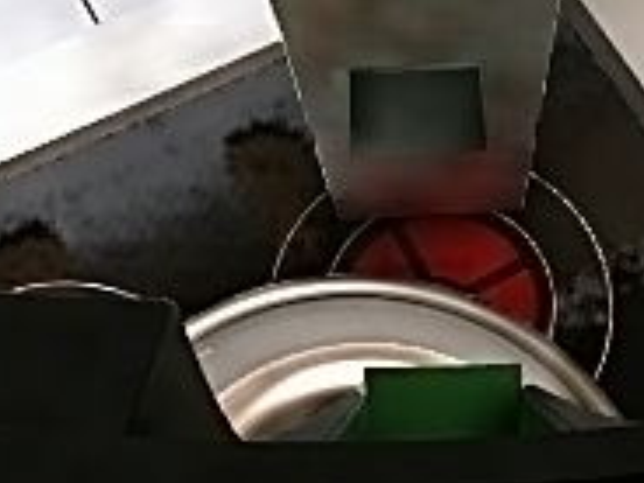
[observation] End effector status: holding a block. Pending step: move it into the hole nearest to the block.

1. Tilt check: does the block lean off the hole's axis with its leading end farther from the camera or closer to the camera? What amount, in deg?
1.1° closer
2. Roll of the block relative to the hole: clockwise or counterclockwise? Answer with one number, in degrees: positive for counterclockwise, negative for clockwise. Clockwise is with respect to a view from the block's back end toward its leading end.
-7.8
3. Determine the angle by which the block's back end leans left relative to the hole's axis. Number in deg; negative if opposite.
1.0
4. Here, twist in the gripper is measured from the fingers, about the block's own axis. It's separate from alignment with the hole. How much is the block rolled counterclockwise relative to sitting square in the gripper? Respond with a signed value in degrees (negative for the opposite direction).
-6.9
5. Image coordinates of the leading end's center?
(430, 382)
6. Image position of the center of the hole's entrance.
(415, 114)
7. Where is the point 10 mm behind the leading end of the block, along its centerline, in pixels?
(432, 433)
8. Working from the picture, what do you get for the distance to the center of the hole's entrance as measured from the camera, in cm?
20.3 cm
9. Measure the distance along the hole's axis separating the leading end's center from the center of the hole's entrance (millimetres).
57.1
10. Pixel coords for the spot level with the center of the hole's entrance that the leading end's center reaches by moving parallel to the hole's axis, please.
(416, 113)
